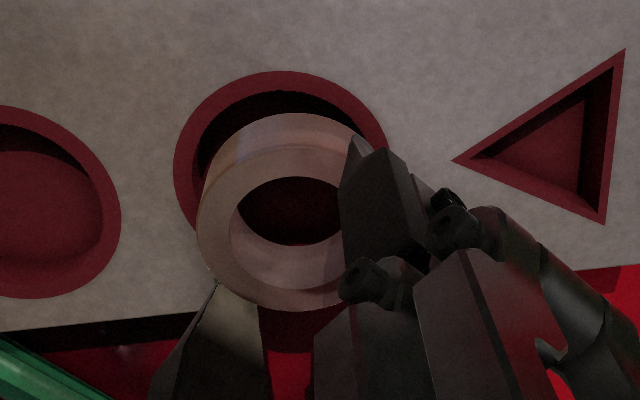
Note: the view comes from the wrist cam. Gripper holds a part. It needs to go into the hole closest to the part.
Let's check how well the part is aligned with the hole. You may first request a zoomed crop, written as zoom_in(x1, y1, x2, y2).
zoom_in(100, 0, 450, 350)
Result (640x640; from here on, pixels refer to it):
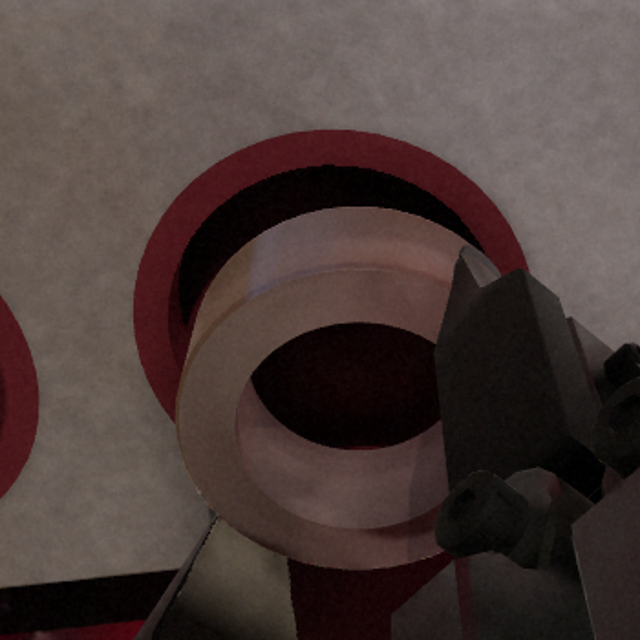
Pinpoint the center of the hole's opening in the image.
[335, 327]
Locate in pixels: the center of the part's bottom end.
[359, 358]
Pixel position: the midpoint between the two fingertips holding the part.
[364, 376]
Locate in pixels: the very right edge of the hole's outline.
[501, 330]
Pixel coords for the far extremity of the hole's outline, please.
[333, 470]
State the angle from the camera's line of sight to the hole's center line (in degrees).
24 degrees
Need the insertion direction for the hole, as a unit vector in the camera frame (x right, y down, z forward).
[-0.04, -0.44, 0.90]
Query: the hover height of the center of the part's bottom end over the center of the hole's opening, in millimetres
5.8 mm
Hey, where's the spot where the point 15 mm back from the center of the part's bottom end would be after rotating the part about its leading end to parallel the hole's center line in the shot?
[359, 415]
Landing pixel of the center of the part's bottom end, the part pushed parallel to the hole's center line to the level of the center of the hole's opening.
[358, 339]
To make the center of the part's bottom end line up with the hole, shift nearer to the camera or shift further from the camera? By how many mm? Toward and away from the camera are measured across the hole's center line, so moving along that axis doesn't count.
nearer, 1.7 mm
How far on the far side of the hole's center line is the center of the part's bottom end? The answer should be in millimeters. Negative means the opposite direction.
1.7
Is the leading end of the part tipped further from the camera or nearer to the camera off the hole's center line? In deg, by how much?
nearer, 4 degrees
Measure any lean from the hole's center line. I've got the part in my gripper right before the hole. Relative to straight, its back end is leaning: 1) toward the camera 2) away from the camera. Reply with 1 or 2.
2
